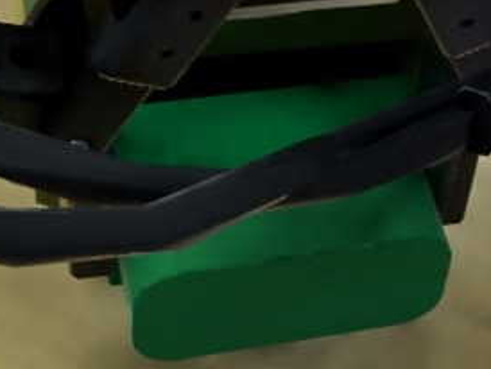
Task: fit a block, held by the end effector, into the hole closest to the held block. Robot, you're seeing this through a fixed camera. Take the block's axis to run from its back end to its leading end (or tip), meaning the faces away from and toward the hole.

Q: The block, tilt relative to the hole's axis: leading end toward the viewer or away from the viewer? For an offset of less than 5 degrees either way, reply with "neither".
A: neither
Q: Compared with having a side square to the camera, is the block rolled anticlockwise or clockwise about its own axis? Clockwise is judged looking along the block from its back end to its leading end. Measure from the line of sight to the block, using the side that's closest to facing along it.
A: Clockwise
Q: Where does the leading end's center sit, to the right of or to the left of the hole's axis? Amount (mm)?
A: 5.5 mm left
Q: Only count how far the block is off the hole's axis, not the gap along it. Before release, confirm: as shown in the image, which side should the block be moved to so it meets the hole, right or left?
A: Right
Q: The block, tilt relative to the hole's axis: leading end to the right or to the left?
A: Left
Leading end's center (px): (254, 143)
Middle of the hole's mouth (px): (272, 101)
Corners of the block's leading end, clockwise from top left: (92, 109), (413, 73), (396, 173), (96, 212)
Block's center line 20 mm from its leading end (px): (274, 220)
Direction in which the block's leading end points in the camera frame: [-0.28, -0.72, 0.64]
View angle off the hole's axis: 53.3 degrees
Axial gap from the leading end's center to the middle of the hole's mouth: 8.7 mm
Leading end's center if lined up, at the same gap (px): (280, 135)
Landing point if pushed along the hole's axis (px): (246, 109)
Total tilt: 4.3 degrees
